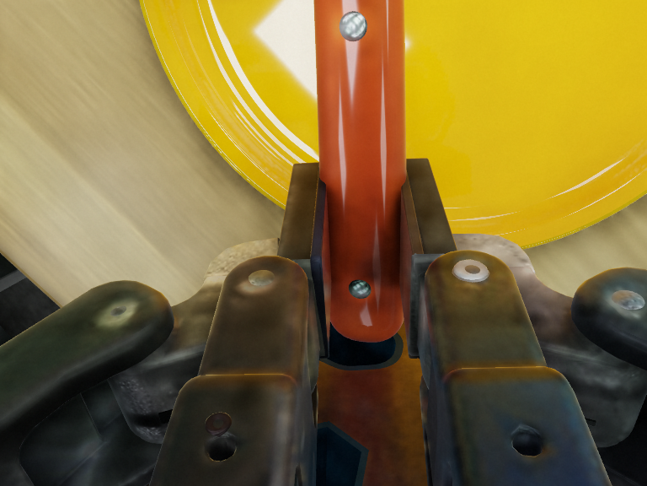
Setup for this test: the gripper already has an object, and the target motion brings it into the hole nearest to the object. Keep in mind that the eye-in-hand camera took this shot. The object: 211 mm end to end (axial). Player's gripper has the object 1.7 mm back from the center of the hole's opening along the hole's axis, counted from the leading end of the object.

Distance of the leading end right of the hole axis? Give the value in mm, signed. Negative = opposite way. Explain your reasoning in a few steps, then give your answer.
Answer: Leading end at (367, 336), hole at (351, 341)
Gap along the axis ≈ 1.7 mm
Pushed straight in, it lands at (366, 341)
Its miss has a component of 14.8 px right
Scale that way ≈ 4.37 px/mm
Offset = 14.8 / 4.37 = 3.4 mm
Final answer: 3.4
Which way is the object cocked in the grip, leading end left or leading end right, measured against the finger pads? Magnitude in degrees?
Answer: right, 1°
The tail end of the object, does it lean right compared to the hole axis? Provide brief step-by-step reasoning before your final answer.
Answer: Leading end at (367, 336)
50 mm back along its center line: (360, 118)
If it were straight, that would be at (381, 119)
The difference has a component of 20.7 px left
At about 5.45 px/mm, that's 20.7 / 5.45 = 3.8 mm
Its tail end leans asin(3.8 / 50) = 4° that way, so its leading end points right
Final answer: no
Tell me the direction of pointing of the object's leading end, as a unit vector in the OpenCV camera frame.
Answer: [0.06, 0.88, 0.47]
